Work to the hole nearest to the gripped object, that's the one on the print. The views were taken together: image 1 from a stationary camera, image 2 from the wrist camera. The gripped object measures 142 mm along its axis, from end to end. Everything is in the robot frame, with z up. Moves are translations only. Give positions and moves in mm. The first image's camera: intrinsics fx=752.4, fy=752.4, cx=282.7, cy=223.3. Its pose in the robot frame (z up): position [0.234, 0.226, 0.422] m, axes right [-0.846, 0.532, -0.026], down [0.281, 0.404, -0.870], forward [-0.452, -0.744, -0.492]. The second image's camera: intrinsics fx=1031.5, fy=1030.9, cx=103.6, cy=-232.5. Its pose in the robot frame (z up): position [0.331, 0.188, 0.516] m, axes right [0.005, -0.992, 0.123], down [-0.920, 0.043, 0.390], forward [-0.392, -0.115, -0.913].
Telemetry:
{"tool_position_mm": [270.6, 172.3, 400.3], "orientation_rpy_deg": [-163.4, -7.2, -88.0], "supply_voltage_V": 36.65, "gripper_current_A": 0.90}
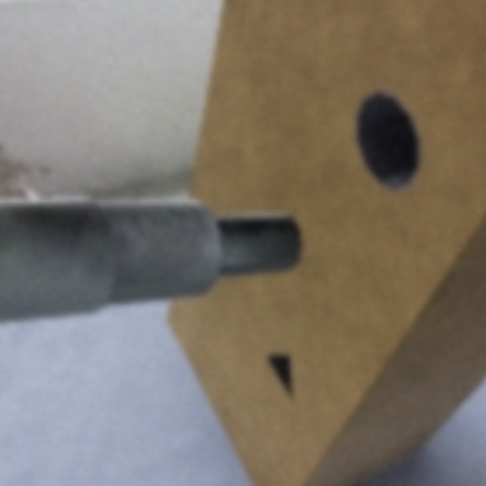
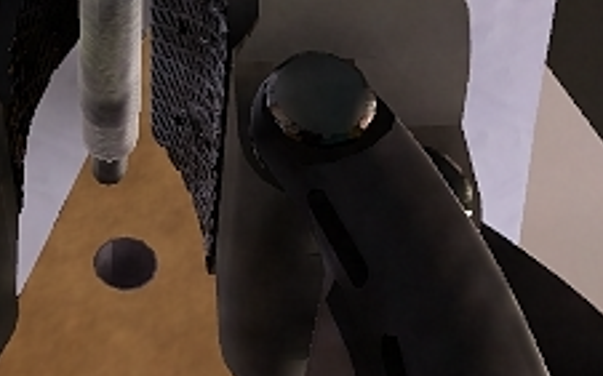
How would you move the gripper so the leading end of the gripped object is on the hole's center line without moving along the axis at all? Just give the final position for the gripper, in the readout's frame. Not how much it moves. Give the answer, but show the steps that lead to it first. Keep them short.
Now at [270.6, 172.3, 400.3]
Move by [0.0, -2.2, 6.7]
x: 270.6 + 0.0 = 270.6
y: 172.3 - 2.2 = 170.1
z: 400.3 + 6.7 = 407.0
Final answer: [270.6, 170.1, 407.0]
